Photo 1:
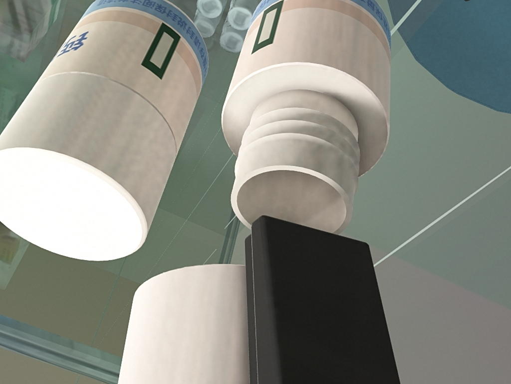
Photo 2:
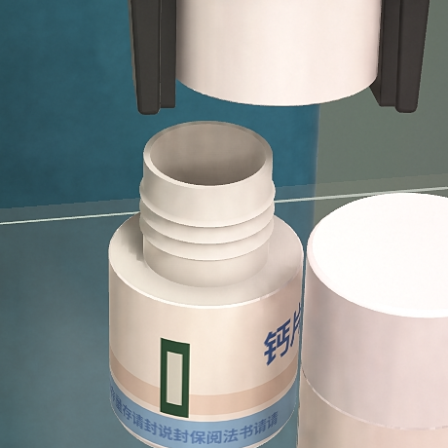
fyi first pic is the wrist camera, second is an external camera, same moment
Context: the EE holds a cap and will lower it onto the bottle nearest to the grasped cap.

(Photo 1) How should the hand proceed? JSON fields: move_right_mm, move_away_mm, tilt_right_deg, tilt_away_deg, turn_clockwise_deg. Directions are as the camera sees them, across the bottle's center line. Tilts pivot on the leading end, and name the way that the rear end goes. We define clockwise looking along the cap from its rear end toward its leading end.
{"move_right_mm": 7.5, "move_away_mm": -10.0, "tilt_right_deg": -8, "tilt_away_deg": -5, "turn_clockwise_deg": 0}
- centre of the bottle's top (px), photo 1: (290, 208)
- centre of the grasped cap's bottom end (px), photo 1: (234, 309)
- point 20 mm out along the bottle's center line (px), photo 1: (277, 289)
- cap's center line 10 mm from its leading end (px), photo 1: (230, 358)
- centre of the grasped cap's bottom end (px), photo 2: (273, 68)
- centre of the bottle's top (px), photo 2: (208, 154)
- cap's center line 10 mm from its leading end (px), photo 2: (275, 20)
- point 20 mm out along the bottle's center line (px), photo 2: (209, 67)
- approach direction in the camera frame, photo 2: [0.01, 0.83, 0.56]
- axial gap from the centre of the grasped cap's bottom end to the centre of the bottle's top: 21 mm
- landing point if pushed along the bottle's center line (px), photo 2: (269, 158)
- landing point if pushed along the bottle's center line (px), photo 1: (251, 228)
